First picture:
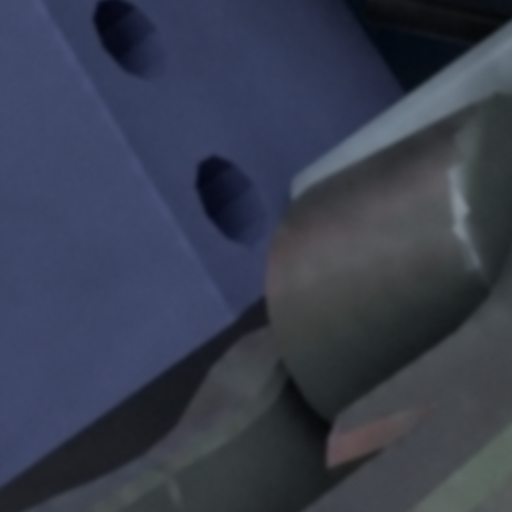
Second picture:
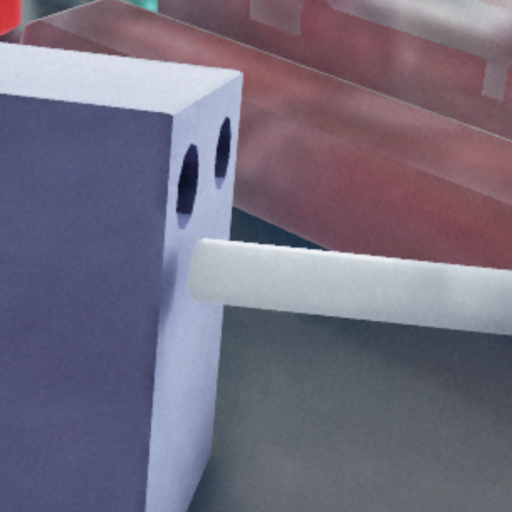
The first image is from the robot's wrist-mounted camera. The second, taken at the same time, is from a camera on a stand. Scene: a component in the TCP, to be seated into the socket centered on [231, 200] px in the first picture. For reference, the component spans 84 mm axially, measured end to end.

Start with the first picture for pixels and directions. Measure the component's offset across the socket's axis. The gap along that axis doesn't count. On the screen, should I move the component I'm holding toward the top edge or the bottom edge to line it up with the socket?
top

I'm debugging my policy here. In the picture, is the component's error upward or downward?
Downward

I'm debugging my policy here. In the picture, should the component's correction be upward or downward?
Upward

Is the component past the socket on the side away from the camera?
Yes

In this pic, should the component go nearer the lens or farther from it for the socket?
Nearer

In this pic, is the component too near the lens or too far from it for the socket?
Too far
